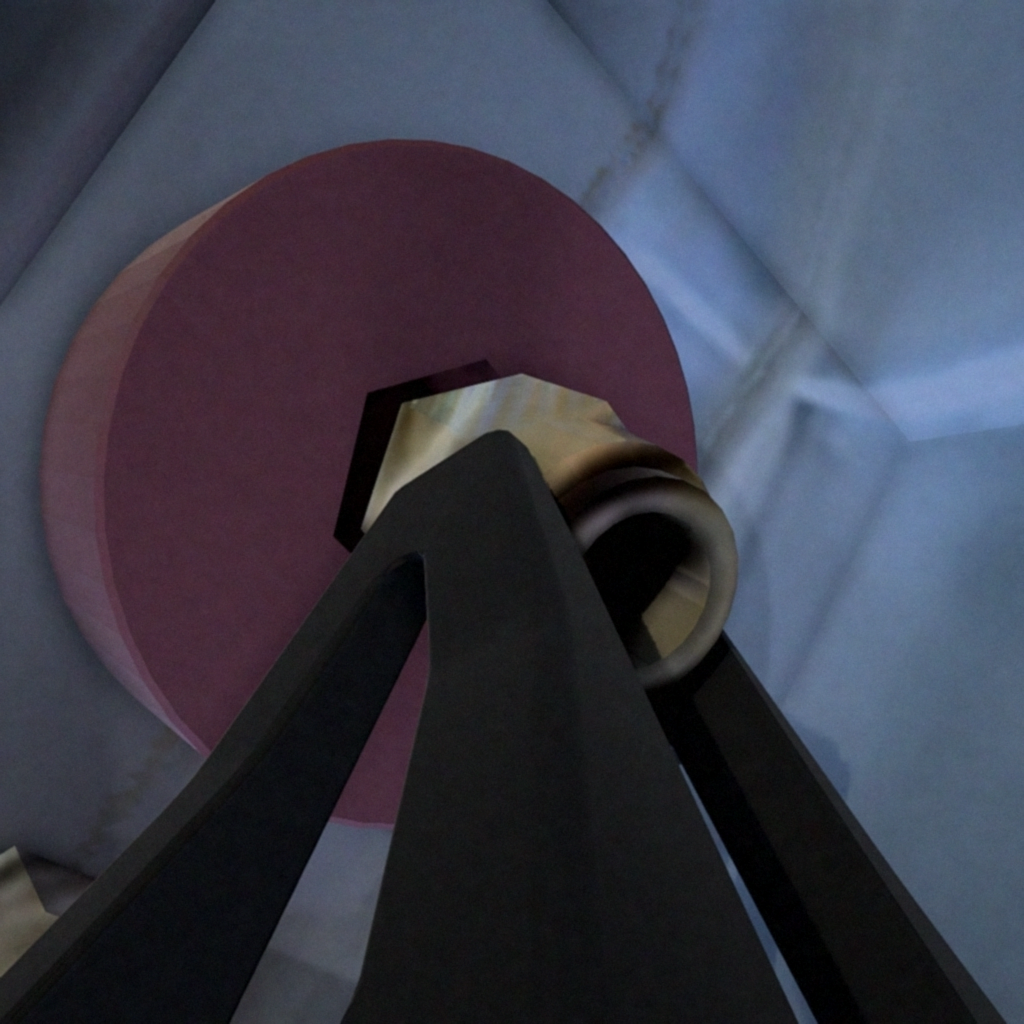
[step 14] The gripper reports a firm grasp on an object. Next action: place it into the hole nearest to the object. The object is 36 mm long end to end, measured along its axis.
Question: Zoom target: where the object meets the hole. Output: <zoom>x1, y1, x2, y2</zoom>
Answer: <zoom>120, 160, 740, 780</zoom>
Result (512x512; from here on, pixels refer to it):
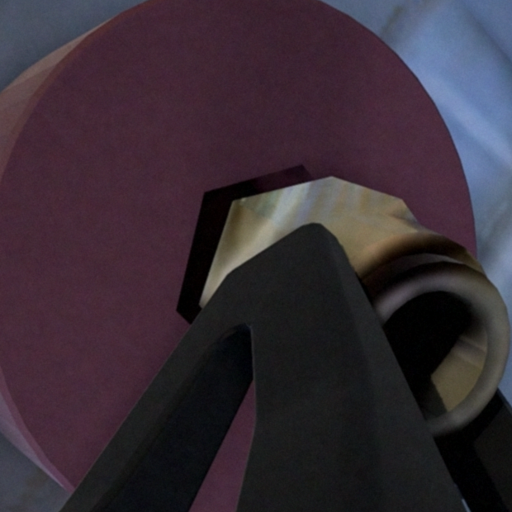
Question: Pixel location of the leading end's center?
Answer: [297, 275]
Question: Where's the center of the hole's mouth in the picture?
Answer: [277, 273]
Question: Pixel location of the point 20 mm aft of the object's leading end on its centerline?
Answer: [362, 315]
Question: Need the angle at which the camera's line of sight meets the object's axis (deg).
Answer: 28
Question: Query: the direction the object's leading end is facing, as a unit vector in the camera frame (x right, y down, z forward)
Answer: [-0.43, -0.26, 0.87]
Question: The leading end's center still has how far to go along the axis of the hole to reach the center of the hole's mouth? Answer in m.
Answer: 0.0060 m
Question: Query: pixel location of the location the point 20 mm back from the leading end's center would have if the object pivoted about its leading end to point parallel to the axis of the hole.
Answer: [384, 284]
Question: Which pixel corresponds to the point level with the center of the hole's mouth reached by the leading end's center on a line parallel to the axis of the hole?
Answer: [276, 273]
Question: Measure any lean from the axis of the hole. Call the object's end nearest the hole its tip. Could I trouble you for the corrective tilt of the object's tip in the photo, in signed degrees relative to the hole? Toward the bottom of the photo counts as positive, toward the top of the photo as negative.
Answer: +12°
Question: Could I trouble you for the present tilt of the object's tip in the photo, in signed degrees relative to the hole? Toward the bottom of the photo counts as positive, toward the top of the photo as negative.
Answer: -12°
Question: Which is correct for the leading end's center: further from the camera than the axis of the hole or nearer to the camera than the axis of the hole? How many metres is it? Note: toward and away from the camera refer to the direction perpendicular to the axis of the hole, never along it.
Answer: 0.0002 m nearer
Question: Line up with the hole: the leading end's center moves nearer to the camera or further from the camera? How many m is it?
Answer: 0.0002 m further
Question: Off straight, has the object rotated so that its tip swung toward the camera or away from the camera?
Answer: Away from the camera
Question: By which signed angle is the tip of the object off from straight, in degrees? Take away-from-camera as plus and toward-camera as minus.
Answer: +7°
